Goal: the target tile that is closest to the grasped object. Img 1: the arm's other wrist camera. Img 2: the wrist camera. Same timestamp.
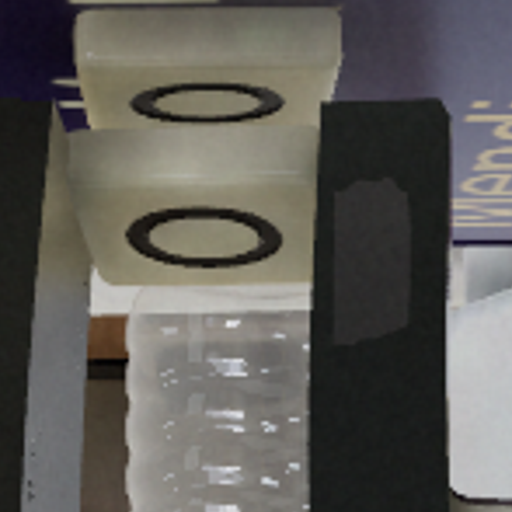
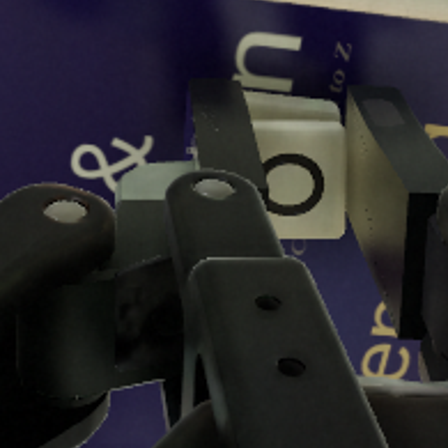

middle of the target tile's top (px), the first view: (207, 103)
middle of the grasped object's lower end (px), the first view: (207, 185)
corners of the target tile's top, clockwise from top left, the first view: (72, 65), (345, 63), (326, 136), (87, 138)
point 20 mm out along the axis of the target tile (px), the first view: (211, 364)
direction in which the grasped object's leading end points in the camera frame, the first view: [0.03, -0.90, 0.44]
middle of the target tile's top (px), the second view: (279, 155)
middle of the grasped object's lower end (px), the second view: (285, 175)
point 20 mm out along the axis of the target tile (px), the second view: (300, 225)
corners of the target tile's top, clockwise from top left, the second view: (235, 100), (344, 113), (322, 208), (216, 196)
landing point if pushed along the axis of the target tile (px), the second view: (279, 154)
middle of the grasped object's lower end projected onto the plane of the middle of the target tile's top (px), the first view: (206, 102)
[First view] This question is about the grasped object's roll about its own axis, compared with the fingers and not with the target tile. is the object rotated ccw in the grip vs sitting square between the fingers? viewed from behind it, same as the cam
yes
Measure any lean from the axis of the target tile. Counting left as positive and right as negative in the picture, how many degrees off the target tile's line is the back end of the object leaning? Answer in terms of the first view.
3°
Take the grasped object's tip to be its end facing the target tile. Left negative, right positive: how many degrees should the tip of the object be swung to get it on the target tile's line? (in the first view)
-3°
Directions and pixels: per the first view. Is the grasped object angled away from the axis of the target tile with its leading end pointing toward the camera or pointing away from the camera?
away
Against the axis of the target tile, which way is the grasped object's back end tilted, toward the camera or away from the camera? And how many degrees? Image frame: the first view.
12° toward
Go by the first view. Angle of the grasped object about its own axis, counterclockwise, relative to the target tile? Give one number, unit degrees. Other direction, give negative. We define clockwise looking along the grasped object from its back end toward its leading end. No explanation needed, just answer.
8
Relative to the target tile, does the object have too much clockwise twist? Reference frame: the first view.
No.
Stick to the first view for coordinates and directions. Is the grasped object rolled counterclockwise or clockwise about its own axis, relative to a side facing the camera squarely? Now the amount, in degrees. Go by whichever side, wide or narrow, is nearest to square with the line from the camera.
8° counterclockwise
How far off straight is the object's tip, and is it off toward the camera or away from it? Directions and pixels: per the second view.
12°, away from the camera
